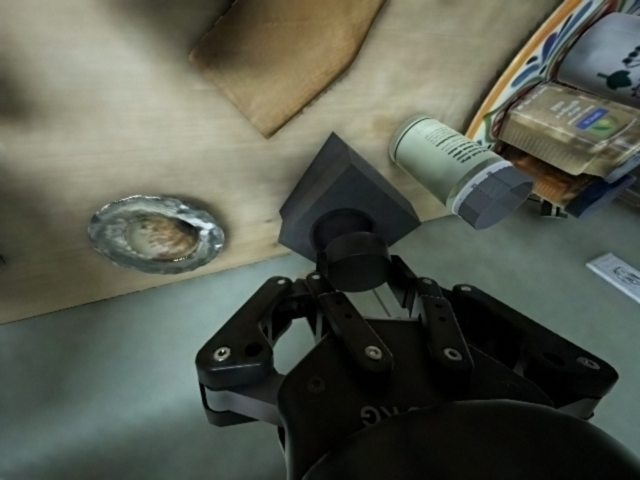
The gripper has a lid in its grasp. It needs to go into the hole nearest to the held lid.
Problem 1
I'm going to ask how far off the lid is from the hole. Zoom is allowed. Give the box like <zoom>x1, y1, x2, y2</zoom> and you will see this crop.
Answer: <zoom>250, 170, 400, 320</zoom>
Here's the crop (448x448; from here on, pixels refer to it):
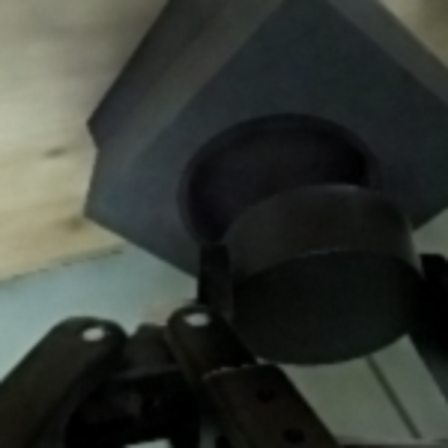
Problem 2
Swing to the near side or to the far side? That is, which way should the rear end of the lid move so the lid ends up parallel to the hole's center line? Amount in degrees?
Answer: 5° to the near side
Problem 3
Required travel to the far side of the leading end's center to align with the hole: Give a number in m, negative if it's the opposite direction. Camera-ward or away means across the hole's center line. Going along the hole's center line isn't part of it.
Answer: -0.0030
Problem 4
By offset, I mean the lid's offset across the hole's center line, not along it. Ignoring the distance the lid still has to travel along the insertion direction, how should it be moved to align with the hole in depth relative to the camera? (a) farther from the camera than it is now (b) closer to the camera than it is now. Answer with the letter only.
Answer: b
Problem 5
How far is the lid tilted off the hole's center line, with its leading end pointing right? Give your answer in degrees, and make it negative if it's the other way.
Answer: -2
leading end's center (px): (313, 251)
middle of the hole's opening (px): (278, 199)
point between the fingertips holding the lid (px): (315, 280)
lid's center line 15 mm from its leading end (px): (321, 299)
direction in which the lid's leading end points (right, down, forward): [-0.03, -0.73, 0.68]
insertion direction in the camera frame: [0.02, -0.67, 0.74]
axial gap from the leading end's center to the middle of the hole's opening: 0.0183 m
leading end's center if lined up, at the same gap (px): (282, 246)
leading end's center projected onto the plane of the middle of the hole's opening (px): (307, 204)
